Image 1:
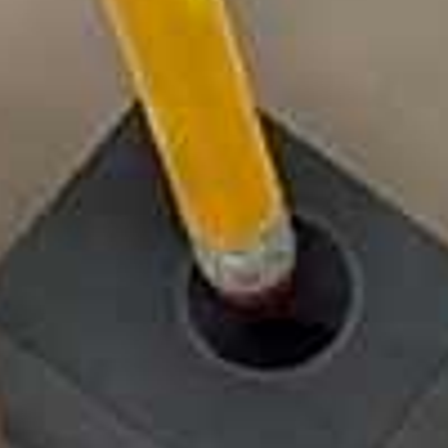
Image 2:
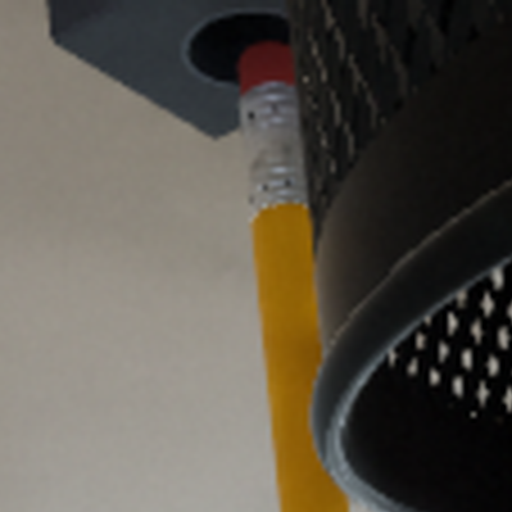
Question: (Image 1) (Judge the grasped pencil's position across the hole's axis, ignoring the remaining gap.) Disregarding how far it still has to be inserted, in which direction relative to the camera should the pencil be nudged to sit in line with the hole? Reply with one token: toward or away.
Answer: toward
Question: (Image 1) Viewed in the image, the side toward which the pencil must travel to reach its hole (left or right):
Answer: Right
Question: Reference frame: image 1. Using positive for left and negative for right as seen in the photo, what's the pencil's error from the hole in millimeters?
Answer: +1.1 mm
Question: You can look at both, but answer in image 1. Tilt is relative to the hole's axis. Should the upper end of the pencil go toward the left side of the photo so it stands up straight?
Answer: No
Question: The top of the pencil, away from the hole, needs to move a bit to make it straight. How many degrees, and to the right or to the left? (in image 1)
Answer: 3° to the right
